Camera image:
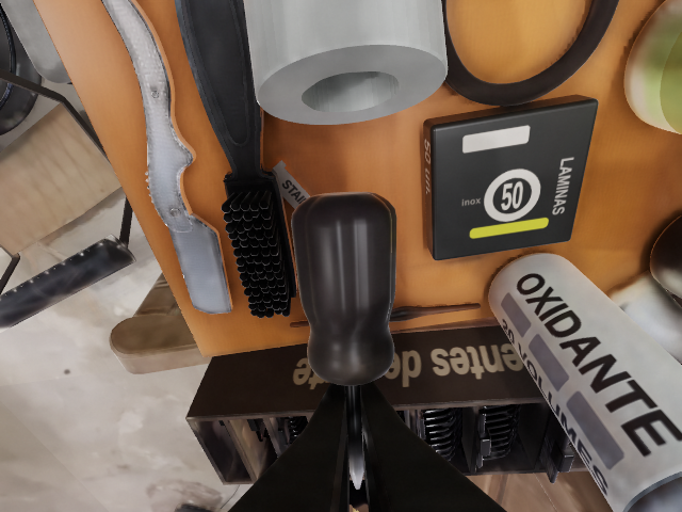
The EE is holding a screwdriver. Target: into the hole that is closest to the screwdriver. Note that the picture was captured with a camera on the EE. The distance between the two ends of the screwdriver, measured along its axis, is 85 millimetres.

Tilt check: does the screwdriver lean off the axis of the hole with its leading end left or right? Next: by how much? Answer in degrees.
3.9° right
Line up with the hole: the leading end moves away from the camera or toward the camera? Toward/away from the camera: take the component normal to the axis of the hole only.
away
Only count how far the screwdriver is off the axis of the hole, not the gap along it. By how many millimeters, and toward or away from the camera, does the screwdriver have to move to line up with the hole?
11.2 mm away from the camera.
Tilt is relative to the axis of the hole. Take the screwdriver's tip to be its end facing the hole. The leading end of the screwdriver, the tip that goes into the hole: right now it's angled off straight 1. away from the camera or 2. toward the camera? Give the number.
2
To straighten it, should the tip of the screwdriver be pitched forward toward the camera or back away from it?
The tip should be pitched back away from the camera.
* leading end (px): (342, 193)
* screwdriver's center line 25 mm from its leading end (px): (347, 292)
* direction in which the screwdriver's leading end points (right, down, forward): [-0.05, -0.97, -0.22]
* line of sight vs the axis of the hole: 69.3°
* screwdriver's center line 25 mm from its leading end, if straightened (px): (354, 296)
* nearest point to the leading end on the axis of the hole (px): (362, 196)
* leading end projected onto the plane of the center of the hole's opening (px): (329, 78)
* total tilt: 10.4°
